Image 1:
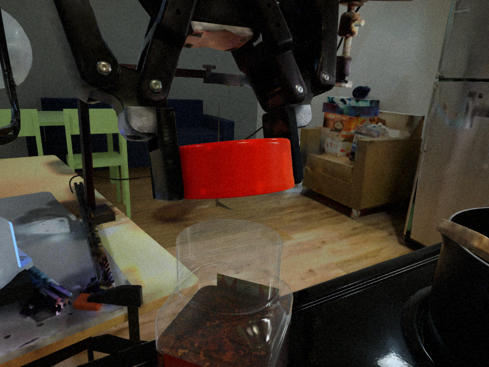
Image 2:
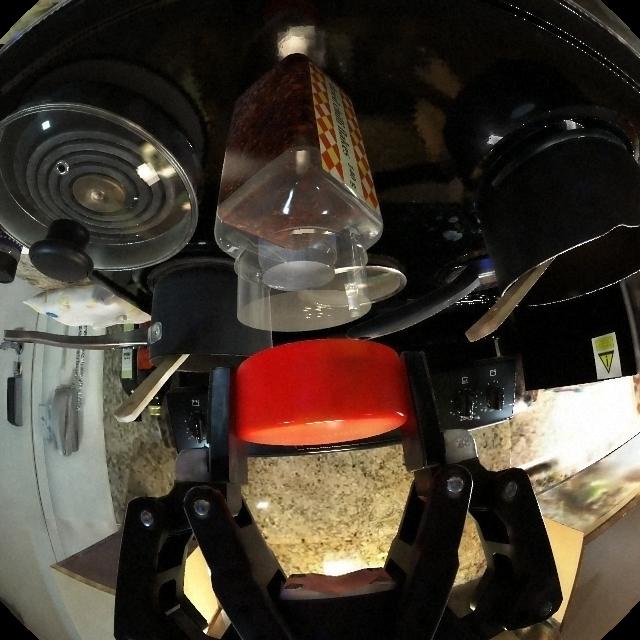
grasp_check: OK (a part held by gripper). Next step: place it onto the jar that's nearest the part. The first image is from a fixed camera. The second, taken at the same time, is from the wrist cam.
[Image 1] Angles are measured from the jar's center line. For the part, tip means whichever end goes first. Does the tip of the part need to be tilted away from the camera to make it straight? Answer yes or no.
yes
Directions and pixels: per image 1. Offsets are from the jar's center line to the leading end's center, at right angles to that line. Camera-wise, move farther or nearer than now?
Nearer
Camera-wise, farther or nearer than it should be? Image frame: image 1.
Farther
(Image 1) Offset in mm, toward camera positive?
-4.7 mm
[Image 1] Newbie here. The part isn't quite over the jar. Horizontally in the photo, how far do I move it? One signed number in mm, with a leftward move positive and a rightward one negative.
+1.2 mm
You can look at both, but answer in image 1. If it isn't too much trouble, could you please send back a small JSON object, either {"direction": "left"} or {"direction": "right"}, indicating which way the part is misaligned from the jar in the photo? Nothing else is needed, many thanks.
{"direction": "right"}
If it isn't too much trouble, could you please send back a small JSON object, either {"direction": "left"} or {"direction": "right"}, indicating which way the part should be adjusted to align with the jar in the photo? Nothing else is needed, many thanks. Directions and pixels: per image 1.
{"direction": "left"}
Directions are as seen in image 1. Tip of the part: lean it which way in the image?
Left
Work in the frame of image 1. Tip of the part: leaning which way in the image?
Right
